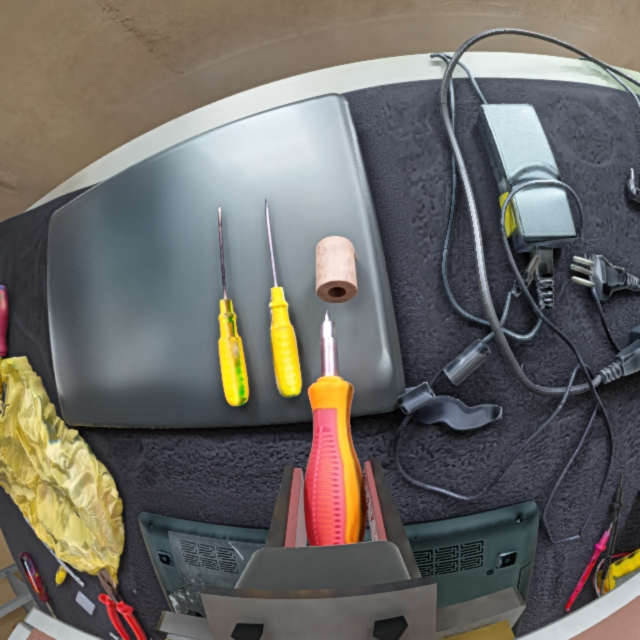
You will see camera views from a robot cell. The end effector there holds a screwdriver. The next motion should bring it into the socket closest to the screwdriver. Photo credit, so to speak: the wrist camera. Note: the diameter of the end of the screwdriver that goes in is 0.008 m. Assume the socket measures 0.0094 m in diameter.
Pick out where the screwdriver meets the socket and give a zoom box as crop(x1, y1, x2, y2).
crop(280, 230, 410, 360)
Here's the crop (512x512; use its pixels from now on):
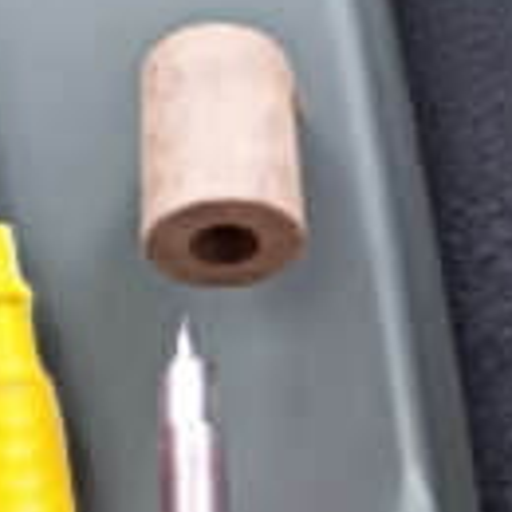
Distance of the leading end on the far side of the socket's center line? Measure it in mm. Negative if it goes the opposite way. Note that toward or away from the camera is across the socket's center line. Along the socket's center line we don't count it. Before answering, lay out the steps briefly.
Leading end at (185, 314), socket at (224, 245)
Gap along the axis ≈ 12.3 mm
Pushed straight in, it lands at (182, 231)
Its miss has a component of 15.6 px closer to the camera
Scale that way ≈ 4.45 px/mm
Offset = 15.6 / 4.45 = 3.5 mm
Final answer: -3.5
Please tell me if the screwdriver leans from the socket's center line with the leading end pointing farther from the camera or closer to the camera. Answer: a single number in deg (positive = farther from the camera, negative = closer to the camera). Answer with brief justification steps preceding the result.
If it were straight, the screwdriver would be seen about 59° from end-on
It's seen about 60° from end-on
Its back end leans 60 - 59 = 1° farther from the camera, so its leading end points closer to the camera
Final answer: -1
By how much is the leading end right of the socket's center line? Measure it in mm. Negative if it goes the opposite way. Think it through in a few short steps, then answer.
Leading end at (185, 314), socket at (224, 245)
Gap along the axis ≈ 12.3 mm
Pushed straight in, it lands at (182, 231)
Its miss has a component of 40.7 px left
Scale that way ≈ 7.84 px/mm
Offset = 40.7 / 7.84 = 5.2 mm
Final answer: -5.2
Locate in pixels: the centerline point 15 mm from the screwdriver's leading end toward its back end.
(190, 426)
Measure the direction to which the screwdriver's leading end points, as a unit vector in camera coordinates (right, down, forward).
[-0.03, -0.88, 0.48]
